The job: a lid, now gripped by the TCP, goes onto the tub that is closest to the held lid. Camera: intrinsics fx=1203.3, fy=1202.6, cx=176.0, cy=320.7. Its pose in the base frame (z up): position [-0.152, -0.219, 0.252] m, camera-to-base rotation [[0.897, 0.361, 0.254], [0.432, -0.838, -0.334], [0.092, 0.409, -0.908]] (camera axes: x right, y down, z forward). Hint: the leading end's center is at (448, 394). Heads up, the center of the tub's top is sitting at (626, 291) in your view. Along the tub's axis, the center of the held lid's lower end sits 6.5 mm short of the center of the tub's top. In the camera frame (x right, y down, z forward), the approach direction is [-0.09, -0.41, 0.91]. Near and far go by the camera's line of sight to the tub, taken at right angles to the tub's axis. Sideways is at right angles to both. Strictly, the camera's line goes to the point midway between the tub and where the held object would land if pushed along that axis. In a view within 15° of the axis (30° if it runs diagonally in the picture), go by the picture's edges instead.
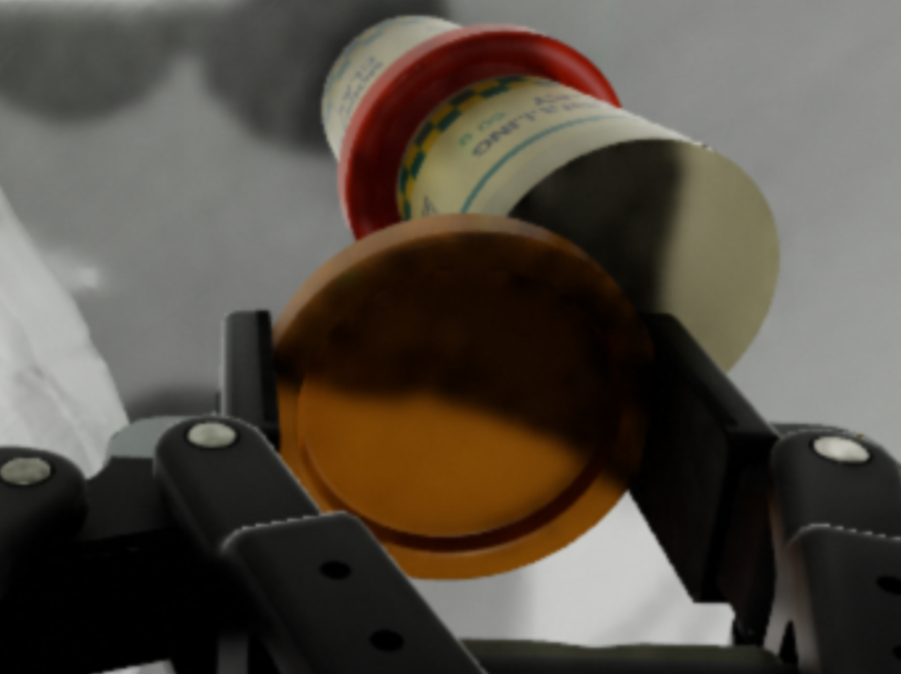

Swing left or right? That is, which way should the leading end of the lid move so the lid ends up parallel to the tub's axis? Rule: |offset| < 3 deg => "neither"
Left
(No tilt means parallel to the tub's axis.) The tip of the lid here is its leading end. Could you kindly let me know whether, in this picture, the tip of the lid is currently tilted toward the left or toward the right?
The tip is tilted toward the right.
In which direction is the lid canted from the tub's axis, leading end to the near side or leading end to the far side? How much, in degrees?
5 deg to the far side
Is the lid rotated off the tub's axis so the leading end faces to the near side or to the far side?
Far side
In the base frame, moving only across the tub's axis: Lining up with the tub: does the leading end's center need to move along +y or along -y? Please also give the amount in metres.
0.0210 m +y
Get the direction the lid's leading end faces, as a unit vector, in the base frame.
[0.11, 0.05, -0.99]
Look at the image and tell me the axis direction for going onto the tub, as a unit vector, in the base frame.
[0.00, 0.00, -1.00]
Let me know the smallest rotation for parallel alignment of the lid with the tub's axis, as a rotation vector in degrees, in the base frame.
[-3, 7, 0]
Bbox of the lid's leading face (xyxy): [257, 213, 643, 552]
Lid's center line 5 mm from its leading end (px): (455, 412)
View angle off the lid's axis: 29 deg
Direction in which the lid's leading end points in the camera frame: [0.04, -0.41, 0.91]
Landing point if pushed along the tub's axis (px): (434, 372)
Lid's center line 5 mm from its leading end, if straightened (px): (460, 412)
